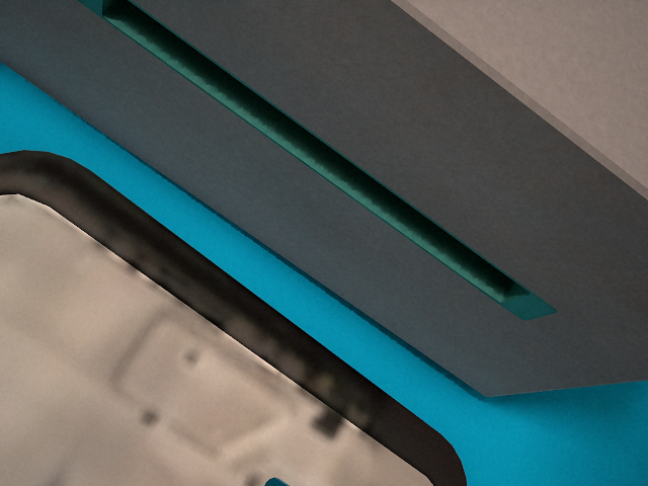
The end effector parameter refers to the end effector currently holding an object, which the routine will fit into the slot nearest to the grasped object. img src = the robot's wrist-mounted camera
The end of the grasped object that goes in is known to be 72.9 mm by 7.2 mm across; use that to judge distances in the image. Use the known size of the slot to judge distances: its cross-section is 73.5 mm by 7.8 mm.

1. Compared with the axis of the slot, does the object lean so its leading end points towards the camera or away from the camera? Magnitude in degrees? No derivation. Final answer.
1° away
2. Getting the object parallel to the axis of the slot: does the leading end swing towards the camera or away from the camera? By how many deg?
1° towards
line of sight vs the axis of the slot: 60°
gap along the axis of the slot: 25.3 mm
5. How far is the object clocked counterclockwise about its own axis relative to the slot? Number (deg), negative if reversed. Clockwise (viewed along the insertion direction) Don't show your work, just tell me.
-10
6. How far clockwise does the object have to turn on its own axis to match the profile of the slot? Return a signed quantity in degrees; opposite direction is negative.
-10
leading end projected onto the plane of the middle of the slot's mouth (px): (365, 166)
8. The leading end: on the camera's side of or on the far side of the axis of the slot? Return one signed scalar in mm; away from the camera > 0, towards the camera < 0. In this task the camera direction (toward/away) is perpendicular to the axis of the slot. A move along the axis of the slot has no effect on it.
-4.7
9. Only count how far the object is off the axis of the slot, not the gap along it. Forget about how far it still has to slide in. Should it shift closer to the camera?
No
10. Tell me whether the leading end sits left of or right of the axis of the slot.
right
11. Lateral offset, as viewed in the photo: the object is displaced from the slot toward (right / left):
Right
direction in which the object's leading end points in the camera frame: [0.47, -0.78, 0.42]
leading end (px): (273, 316)
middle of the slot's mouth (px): (320, 157)
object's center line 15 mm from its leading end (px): (207, 425)
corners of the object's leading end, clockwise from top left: (54, 139), (468, 452), (435, 448), (45, 158)
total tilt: 1°
